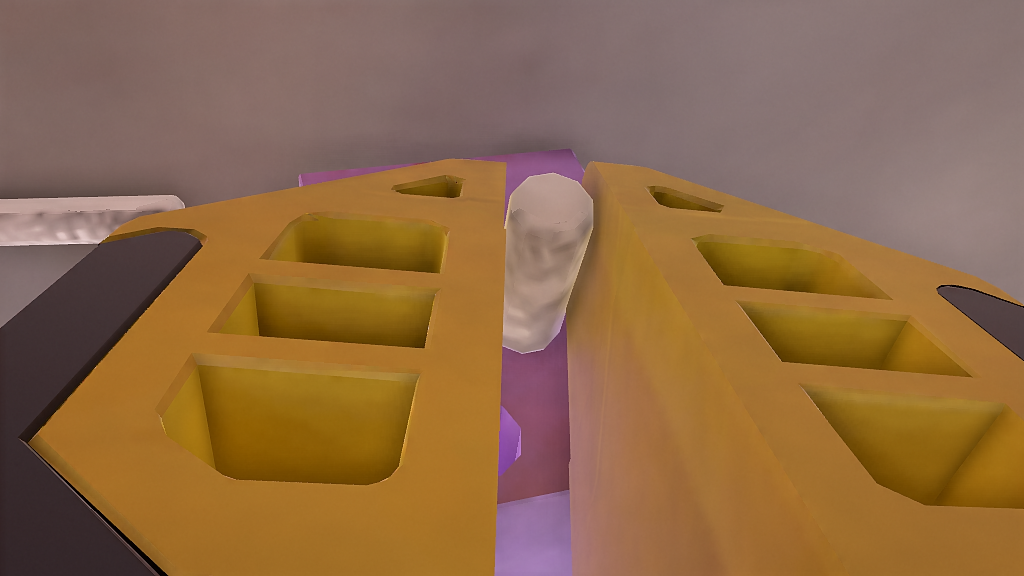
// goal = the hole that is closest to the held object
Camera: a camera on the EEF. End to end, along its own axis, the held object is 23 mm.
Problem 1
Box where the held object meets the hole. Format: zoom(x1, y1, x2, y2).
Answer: zoom(260, 0, 800, 540)
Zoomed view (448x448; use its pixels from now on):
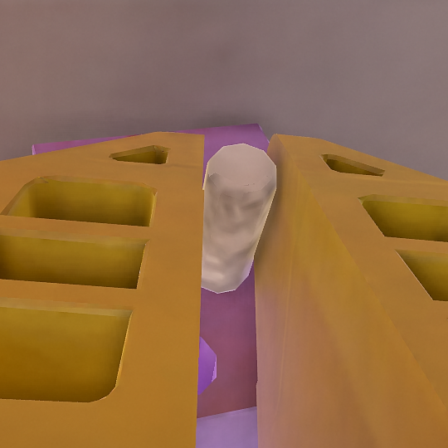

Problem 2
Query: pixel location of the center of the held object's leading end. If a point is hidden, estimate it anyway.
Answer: [217, 270]

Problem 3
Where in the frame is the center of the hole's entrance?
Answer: [175, 362]

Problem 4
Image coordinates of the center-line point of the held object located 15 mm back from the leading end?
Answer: [233, 208]

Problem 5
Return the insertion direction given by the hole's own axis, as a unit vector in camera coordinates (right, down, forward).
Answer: [-0.11, 0.72, 0.68]

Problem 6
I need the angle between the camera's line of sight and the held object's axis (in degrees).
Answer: 30

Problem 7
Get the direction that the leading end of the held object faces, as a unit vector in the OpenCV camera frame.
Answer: [-0.11, 0.51, 0.85]

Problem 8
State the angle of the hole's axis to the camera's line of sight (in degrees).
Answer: 38

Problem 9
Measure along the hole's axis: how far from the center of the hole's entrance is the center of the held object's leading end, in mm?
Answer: 18 mm

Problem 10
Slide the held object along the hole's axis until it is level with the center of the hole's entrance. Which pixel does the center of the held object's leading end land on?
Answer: [204, 354]

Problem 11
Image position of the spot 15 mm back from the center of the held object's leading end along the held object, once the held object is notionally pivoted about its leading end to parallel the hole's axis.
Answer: [232, 182]

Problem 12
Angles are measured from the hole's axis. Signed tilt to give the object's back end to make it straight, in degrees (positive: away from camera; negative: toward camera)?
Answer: +15°

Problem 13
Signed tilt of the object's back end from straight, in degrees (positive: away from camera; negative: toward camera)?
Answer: -15°

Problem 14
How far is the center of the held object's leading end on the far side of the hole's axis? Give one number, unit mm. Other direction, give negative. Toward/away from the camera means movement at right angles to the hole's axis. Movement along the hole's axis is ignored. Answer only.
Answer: 2

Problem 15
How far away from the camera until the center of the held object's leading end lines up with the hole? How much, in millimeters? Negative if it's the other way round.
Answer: -2
